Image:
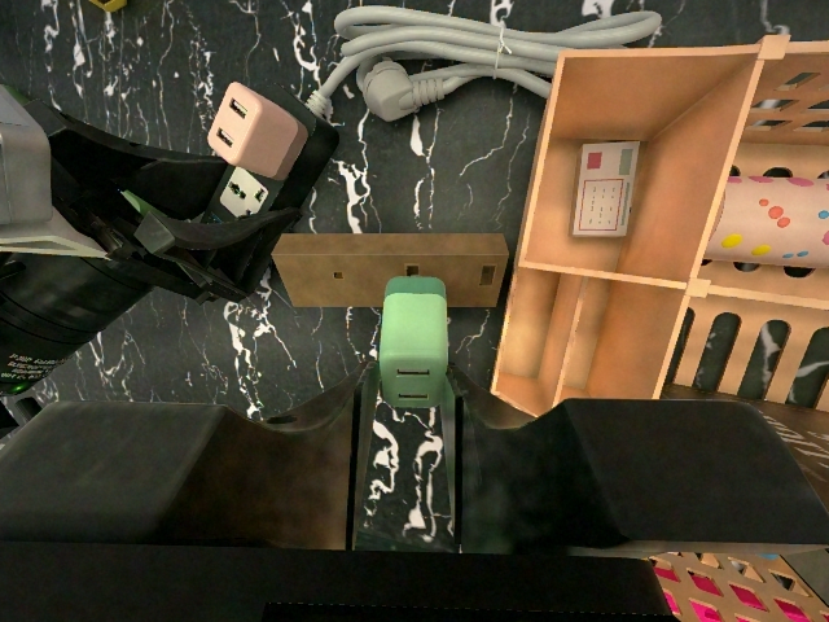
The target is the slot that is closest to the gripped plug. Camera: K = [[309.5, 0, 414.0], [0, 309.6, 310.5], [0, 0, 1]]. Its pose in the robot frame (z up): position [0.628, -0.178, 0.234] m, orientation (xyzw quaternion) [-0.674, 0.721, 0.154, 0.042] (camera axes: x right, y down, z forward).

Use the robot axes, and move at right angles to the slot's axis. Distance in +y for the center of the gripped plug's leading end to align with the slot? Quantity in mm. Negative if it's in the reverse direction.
4.3
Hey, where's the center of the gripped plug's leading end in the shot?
[415, 285]
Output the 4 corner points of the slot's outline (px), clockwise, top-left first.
[406, 265], [418, 265], [418, 285], [406, 285]
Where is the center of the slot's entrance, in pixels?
[412, 275]
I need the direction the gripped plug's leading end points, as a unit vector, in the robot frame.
[0.60, 0.14, -0.79]
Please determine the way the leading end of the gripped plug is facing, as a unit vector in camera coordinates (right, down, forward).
[0.02, -0.71, 0.70]
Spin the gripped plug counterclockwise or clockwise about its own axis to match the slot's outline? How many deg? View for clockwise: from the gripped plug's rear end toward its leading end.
1 deg counterclockwise
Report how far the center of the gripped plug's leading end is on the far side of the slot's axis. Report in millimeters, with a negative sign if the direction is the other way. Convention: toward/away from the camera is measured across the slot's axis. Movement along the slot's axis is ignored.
-9.0
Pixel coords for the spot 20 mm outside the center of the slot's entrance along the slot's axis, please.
[411, 299]
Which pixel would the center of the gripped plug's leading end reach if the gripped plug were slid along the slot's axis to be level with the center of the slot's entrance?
[416, 263]
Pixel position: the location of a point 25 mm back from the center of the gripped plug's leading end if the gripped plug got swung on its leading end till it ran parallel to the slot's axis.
[415, 320]
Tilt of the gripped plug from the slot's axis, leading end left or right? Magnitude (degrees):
0 deg
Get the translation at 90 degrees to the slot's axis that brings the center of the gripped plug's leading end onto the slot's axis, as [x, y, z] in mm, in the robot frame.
[-6.8, 4.3, -4.6]
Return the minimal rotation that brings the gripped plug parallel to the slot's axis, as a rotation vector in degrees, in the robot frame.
[0, -1, 0]
